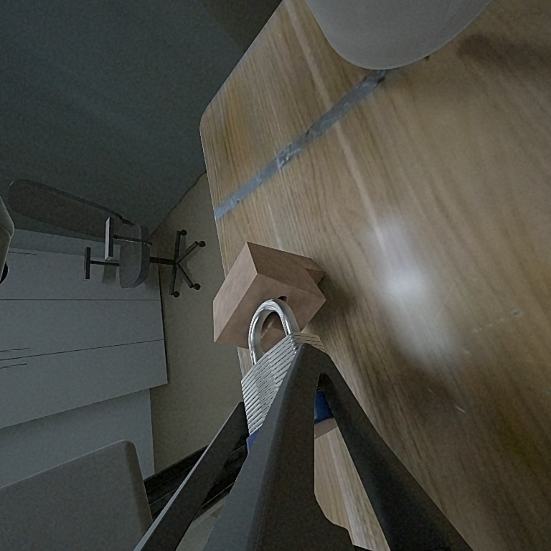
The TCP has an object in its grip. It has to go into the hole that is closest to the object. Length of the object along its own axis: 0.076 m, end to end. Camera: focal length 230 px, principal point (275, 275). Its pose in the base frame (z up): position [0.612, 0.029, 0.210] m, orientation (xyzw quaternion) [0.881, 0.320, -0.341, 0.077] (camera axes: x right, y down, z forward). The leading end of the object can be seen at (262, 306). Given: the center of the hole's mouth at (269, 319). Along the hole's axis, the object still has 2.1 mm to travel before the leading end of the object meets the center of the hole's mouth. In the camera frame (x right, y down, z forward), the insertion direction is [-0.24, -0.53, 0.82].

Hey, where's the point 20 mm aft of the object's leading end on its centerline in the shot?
(269, 332)
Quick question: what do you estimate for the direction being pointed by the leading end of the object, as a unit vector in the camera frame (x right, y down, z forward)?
[-0.26, -0.68, 0.68]
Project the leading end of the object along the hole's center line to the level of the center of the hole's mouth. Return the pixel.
(261, 304)
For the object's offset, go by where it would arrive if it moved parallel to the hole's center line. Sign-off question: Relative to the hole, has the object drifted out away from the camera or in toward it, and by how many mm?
In toward the camera, 15.5 mm
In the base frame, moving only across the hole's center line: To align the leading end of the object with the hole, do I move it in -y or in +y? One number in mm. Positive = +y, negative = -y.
-10.0
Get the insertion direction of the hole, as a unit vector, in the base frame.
[-0.91, 0.00, -0.42]
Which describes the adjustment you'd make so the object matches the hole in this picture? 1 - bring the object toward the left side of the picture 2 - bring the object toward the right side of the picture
2
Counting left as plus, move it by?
-1.9 mm
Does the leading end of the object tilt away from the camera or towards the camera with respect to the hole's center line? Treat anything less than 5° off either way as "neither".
towards
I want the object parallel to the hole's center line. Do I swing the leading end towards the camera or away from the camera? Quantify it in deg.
12° away
